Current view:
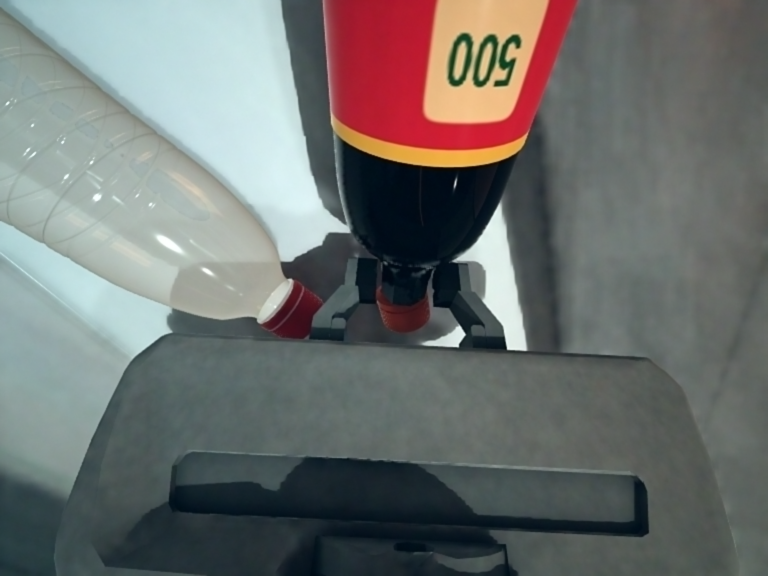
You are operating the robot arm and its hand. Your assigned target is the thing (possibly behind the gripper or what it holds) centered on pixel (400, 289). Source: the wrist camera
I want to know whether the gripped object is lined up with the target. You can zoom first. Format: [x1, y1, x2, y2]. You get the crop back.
[310, 100, 570, 360]
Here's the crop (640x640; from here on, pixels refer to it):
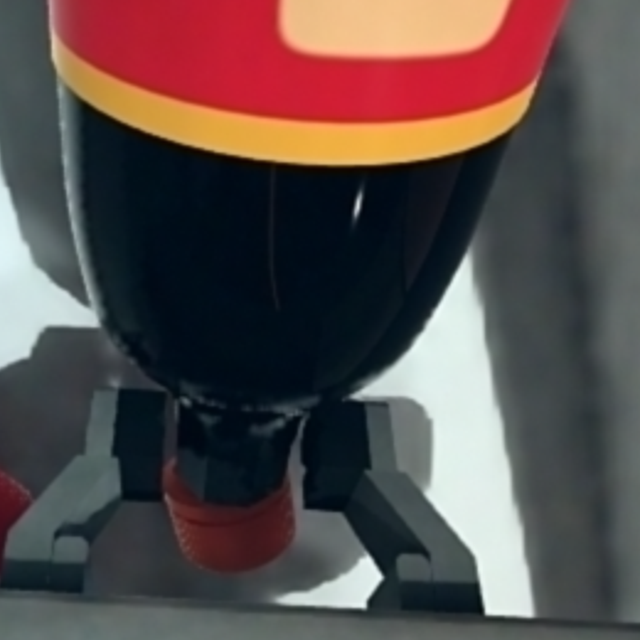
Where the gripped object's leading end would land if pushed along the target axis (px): (234, 487)
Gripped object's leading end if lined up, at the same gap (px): (219, 445)
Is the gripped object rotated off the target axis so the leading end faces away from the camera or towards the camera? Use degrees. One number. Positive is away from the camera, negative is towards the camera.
16.3
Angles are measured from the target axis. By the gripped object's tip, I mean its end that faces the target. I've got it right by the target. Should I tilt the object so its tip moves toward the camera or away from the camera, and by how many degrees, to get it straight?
Tip toward the camera, 16.3°
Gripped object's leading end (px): (230, 464)
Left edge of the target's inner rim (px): (170, 478)
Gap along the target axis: 0.0062 m
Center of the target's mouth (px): (223, 467)
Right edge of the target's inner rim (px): (277, 456)
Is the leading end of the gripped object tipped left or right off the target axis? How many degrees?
13.1° left
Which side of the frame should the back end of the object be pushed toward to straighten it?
Left
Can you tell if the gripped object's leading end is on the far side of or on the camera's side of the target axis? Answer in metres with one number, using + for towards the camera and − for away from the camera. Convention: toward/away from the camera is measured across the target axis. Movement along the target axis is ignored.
0.0091
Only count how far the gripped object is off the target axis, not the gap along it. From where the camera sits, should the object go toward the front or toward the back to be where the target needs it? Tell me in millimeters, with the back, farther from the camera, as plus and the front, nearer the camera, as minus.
+9.1 mm
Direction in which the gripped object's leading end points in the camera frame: [-0.05, 0.67, 0.74]
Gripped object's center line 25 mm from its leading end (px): (242, 379)
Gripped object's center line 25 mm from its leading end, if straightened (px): (209, 363)
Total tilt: 20.8°
